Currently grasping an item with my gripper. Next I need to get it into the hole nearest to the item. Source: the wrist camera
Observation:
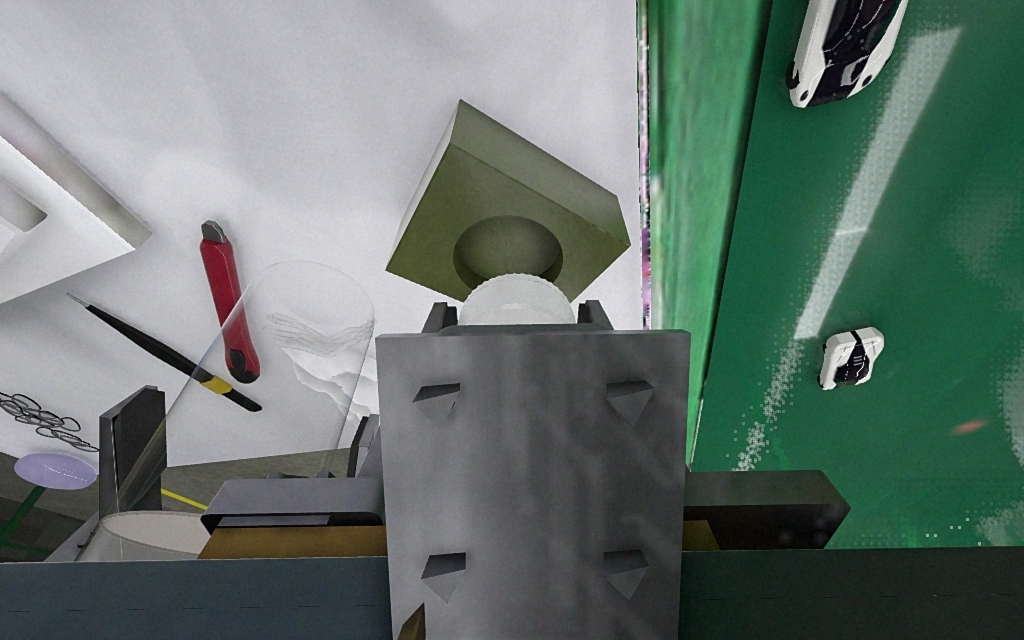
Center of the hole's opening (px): [508, 262]
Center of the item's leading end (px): [516, 323]
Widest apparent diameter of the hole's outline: 110 px
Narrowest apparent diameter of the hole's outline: 85 px
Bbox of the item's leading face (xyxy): [459, 272, 573, 366]
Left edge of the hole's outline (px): [453, 261]
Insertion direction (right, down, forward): [0.01, -0.75, 0.66]
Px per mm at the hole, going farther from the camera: 2.0
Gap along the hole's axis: 0.031 m
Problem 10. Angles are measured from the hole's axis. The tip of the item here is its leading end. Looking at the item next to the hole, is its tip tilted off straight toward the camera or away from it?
Its tip is tilted off away from the camera.
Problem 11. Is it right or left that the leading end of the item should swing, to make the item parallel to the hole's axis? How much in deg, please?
1 degree right
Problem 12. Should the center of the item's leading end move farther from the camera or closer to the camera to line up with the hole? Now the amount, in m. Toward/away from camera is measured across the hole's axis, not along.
0.001 m closer
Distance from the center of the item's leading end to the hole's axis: 0.003 m
